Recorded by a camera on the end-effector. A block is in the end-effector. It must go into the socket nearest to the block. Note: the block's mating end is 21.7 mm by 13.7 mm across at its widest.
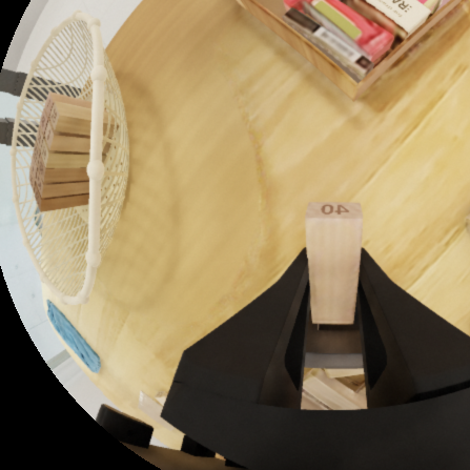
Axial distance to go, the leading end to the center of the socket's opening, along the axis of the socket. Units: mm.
3.8 mm
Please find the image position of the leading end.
(333, 315)
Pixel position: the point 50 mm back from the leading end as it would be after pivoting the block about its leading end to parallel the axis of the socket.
(333, 252)
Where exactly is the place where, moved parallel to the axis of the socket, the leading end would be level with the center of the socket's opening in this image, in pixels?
(333, 318)
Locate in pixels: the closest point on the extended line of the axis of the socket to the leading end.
(342, 313)
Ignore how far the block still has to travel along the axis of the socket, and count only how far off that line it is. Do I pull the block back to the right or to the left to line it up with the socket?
right
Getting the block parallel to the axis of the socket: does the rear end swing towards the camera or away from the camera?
Towards
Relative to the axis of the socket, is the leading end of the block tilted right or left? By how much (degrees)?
0°
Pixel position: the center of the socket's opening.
(341, 316)
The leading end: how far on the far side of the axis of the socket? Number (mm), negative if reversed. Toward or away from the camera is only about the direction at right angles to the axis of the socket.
-1.0
